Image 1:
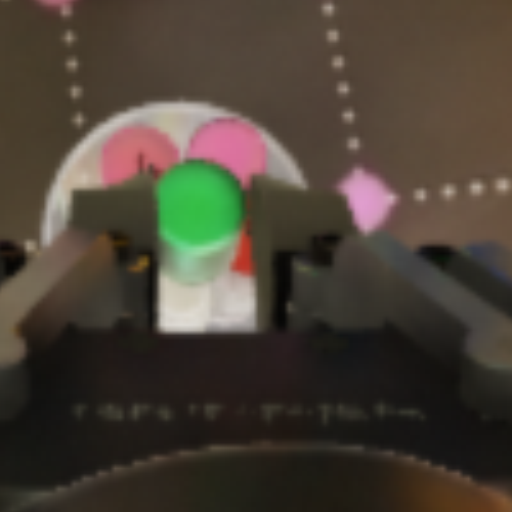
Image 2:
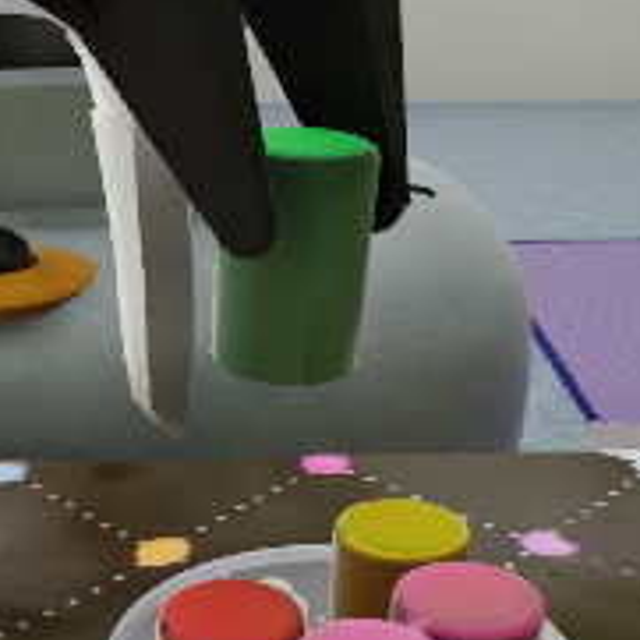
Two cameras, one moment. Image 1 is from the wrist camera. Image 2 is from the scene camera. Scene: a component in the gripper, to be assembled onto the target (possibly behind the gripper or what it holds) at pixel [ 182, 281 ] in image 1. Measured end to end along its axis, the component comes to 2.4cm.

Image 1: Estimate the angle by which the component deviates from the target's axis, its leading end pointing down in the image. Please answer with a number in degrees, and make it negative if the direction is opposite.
4.4

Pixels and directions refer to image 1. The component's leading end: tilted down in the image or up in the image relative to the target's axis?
down

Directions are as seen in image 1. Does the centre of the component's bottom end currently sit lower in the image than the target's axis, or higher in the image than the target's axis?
higher

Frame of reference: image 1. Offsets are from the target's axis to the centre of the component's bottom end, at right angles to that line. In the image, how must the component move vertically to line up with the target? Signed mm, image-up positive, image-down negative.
-1.8 mm
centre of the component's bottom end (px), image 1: (192, 242)
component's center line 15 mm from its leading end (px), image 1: (196, 217)
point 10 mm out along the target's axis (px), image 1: (185, 272)
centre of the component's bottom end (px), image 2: (284, 355)
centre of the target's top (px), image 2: (272, 582)
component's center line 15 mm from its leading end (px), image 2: (294, 224)
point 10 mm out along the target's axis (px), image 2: (273, 512)
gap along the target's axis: 30.6 mm
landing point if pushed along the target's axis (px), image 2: (280, 588)
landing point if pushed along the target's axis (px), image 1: (184, 273)

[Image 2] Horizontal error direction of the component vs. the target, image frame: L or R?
R

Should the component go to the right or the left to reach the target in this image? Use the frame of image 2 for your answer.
The left
